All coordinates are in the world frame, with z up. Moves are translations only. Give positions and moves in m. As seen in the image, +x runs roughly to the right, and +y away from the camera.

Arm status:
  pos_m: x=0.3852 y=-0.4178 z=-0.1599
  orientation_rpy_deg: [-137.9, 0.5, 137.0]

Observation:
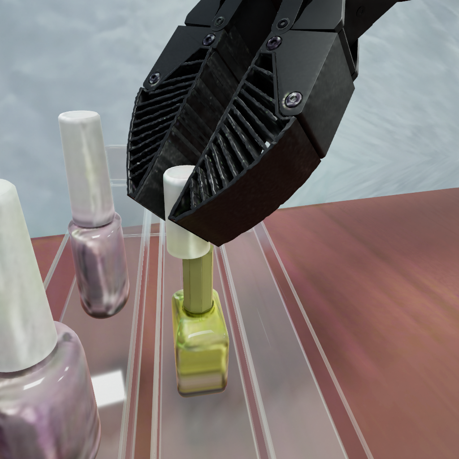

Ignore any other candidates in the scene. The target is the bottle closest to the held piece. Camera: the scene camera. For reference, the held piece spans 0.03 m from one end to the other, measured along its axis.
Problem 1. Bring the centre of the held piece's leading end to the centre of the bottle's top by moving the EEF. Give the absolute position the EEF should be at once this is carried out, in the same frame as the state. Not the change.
x=0.3887 y=-0.4157 z=-0.1615
